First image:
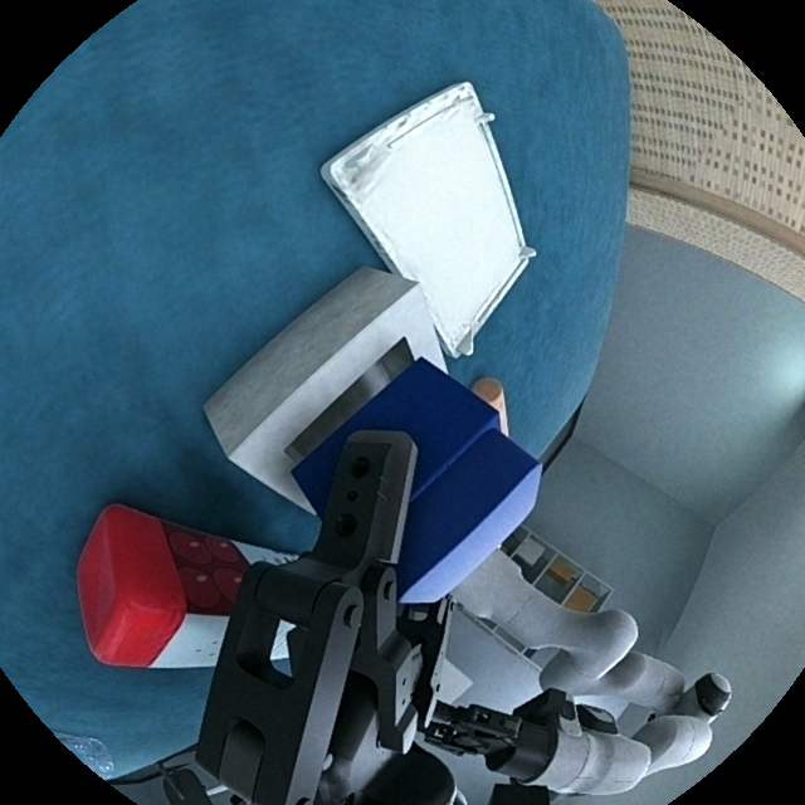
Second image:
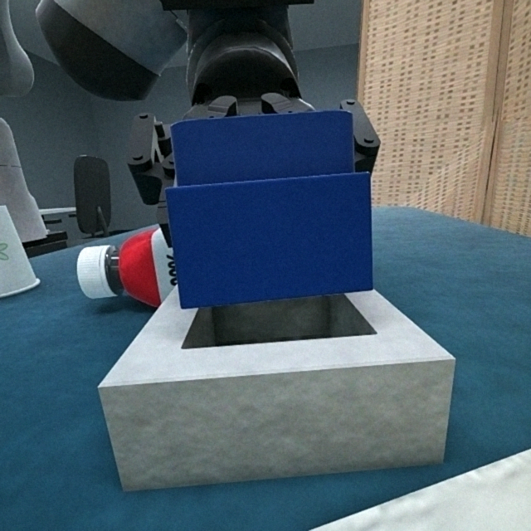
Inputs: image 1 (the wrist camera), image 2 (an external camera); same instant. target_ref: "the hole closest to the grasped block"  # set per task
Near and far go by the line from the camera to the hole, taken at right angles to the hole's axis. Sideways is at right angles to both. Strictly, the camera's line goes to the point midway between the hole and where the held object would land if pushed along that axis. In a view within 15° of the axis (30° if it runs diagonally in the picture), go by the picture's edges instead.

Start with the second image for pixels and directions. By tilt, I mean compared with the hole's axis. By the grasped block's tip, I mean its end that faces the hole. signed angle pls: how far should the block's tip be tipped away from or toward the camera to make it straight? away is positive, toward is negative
+5°
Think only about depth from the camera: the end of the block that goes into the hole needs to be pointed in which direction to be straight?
Away from the camera
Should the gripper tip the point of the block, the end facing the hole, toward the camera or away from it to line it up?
Away from it
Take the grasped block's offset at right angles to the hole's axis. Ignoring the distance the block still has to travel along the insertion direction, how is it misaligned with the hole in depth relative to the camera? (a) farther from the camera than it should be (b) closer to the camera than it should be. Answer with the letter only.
a
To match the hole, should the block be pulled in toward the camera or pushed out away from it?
Pulled in
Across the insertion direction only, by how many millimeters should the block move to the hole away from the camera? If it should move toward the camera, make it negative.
-2.8 mm
